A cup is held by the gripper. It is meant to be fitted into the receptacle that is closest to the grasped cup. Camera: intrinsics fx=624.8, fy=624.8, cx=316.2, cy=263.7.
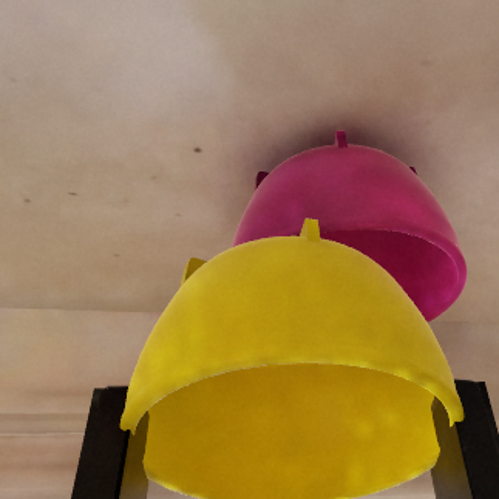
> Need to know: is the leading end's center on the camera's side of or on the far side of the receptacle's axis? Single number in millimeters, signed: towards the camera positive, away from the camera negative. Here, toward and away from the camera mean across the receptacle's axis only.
+21

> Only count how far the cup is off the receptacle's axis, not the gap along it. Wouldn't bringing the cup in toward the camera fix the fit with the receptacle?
No

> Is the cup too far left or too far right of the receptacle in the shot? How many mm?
Left, 13 mm

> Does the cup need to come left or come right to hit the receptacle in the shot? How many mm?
Right, 13 mm

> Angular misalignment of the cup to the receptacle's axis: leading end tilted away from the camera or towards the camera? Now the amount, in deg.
away, 8°

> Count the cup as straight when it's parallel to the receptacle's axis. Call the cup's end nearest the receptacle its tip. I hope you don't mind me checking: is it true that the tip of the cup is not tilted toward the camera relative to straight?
Yes
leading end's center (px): (288, 291)
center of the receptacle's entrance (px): (347, 295)
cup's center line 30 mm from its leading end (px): (293, 423)
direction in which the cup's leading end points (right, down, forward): [-0.06, -0.76, 0.65]
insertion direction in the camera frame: [-0.07, -0.84, 0.54]
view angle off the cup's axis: 52°
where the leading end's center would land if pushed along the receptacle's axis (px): (286, 252)
